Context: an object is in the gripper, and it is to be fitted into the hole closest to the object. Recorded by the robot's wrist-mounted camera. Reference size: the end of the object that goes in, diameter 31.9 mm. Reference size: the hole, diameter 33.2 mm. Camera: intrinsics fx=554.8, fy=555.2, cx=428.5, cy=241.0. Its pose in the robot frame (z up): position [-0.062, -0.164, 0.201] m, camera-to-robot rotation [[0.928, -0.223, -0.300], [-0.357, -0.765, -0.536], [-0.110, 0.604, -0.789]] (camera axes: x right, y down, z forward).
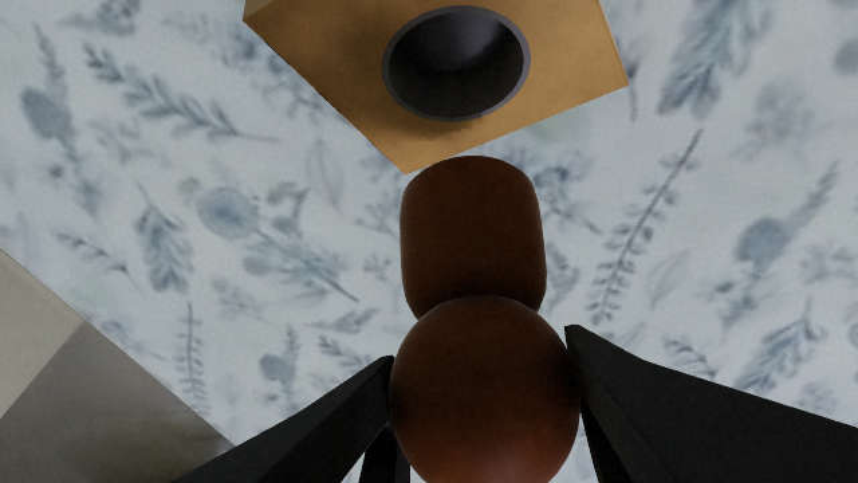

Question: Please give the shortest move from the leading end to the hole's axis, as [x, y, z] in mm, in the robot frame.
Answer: [2.9, 9.5, 4.2]

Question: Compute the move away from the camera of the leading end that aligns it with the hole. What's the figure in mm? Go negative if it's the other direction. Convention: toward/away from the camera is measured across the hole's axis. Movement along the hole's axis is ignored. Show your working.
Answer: Leading end at (467, 194), hole at (455, 70)
Gap along the axis ≈ 30.0 mm
Pushed straight in, it lands at (458, 101)
Its miss has a component of 31.5 px farther from the camera
Scale that way ≈ 2.91 px/mm
Offset = 31.5 / 2.91 = 10.8 mm
Answer: -10.8

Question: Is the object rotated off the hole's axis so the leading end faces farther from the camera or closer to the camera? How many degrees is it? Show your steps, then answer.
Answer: If it were straight, the object would be seen about 55° from end-on
It's seen about 53° from end-on
Its rear end leans 55 - 53 = 2° closer to the camera, so its leading end points farther from the camera
Answer: farther, 2 deg

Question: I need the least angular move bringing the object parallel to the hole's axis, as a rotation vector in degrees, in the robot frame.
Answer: [2, 0, 0]

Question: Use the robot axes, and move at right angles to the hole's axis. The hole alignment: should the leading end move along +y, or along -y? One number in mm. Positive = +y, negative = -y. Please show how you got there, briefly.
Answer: Move right ≈ 0.1 mm, along [0.96, -0.24, -0.11]
Move farther from the camera ≈ -10.8 mm, along [-0.26, -0.88, -0.39]
y: 0.1 × -0.24 + -10.8 × -0.88 = 9.5 mm
Answer: 9.5

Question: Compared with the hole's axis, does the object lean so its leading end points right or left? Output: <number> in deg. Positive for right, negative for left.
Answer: 1

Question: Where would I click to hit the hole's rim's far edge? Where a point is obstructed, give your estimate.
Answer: (460, 117)

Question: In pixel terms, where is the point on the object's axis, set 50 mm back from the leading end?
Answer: (484, 407)

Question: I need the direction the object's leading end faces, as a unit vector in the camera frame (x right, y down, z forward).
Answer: [-0.03, -0.84, 0.54]

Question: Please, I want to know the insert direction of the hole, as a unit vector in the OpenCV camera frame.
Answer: [-0.04, -0.86, 0.51]

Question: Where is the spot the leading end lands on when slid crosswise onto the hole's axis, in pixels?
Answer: (465, 166)

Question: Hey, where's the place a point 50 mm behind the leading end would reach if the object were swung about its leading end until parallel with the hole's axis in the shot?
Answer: (487, 410)
